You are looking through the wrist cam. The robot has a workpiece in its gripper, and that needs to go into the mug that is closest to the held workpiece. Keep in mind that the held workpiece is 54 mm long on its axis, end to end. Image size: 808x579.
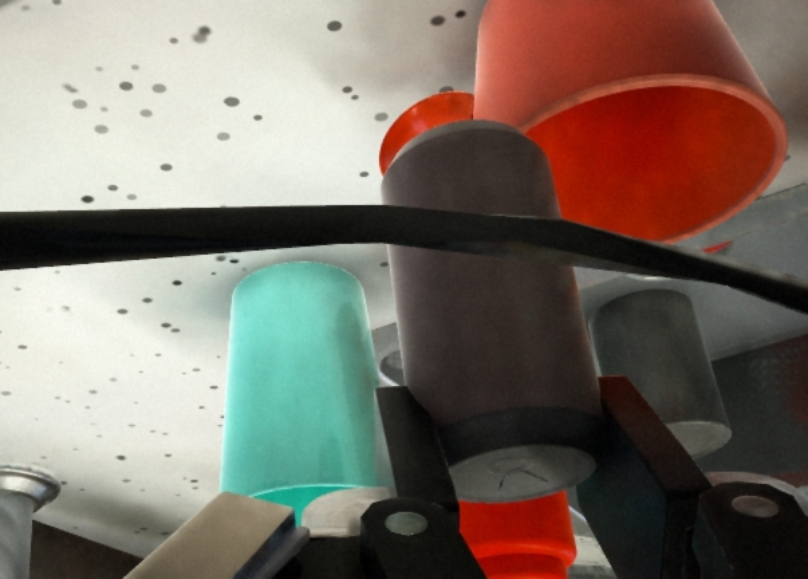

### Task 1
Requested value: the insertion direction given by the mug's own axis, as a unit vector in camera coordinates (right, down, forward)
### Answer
[-0.05, -0.86, 0.51]

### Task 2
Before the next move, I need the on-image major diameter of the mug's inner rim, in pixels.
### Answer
299

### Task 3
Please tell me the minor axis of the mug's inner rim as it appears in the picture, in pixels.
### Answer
158

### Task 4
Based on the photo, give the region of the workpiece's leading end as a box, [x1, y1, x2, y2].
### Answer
[386, 115, 537, 206]

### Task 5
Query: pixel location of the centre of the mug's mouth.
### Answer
(624, 178)

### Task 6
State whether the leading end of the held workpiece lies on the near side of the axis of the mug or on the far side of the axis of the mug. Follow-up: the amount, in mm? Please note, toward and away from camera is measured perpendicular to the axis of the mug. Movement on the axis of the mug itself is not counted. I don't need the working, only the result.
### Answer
33.0 mm to the near side

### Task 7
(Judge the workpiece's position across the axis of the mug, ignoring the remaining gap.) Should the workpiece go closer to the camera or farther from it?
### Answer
Farther

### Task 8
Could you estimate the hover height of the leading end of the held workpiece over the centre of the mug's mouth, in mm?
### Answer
12.2

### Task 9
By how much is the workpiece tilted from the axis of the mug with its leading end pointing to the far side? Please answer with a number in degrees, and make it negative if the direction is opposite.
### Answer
0

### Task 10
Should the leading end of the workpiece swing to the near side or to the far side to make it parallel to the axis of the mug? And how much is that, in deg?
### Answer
0 degrees

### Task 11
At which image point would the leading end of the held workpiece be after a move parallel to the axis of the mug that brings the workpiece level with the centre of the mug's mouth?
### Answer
(452, 105)

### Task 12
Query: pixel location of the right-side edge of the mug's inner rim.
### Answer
(775, 147)

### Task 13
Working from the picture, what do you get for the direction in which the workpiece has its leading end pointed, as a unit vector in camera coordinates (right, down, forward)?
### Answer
[-0.07, -0.86, 0.50]

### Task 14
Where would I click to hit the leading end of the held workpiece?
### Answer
(461, 163)

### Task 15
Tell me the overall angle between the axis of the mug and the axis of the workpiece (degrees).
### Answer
1

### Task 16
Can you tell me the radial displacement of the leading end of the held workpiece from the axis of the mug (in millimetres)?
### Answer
42.5
